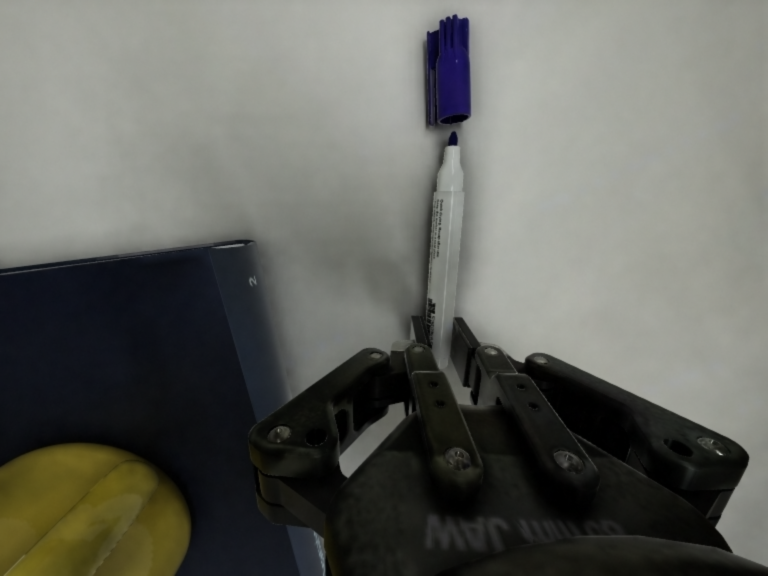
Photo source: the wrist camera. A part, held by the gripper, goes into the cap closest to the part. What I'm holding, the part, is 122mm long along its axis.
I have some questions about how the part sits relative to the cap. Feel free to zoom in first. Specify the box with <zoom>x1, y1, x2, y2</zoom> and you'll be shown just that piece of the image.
<zoom>390, 100, 500, 210</zoom>
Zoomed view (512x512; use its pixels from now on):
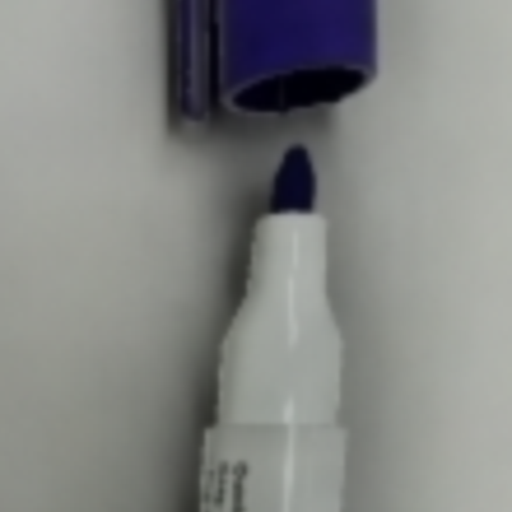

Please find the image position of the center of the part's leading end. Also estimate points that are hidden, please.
(297, 144)

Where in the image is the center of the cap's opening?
(298, 90)

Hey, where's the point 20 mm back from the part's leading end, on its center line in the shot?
(281, 348)

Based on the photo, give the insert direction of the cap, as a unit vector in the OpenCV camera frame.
[-0.09, -0.97, -0.24]

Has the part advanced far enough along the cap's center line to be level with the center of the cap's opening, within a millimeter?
No

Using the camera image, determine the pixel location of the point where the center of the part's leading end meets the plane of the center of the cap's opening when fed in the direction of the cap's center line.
(295, 91)

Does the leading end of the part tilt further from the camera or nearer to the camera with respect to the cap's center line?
Further

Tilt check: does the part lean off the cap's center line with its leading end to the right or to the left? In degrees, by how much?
6° right

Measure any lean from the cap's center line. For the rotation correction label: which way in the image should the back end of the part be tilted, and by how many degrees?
Right, 6°
